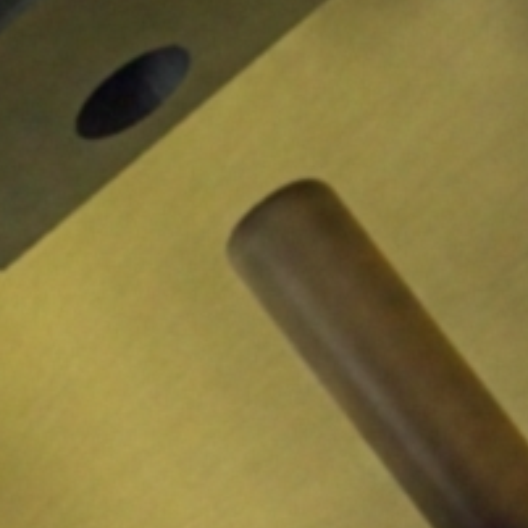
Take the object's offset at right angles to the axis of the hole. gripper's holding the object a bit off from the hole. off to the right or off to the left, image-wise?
to the right
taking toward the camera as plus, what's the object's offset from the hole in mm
-6.4 mm
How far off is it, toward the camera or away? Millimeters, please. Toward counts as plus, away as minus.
-6.4 mm
